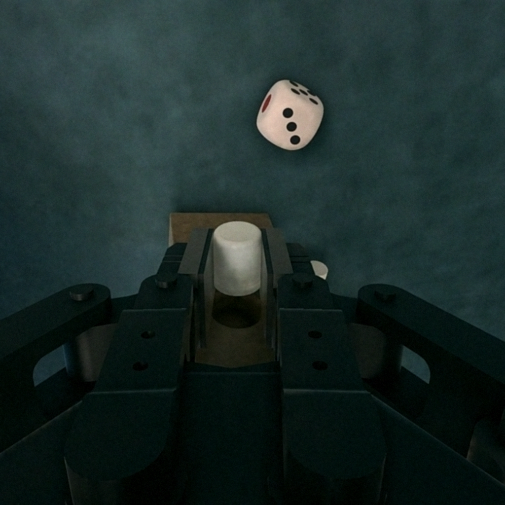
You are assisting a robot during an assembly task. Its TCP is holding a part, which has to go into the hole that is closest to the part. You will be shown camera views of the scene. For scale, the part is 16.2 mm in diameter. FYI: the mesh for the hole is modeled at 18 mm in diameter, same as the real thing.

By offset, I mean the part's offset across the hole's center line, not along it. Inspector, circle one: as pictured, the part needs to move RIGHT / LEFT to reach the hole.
Right

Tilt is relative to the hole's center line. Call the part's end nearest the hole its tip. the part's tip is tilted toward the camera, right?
yes

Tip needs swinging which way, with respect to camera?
Away from the camera.

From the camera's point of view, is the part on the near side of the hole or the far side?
The far side.

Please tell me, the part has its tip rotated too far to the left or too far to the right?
Too far to the right.
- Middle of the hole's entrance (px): [236, 307]
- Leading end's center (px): [237, 280]
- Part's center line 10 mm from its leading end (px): [237, 255]
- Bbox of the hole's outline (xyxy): [208, 288, 263, 328]
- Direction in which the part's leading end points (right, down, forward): [-0.02, 0.83, 0.55]
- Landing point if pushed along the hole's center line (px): [235, 293]
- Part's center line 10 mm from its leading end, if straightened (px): [241, 257]
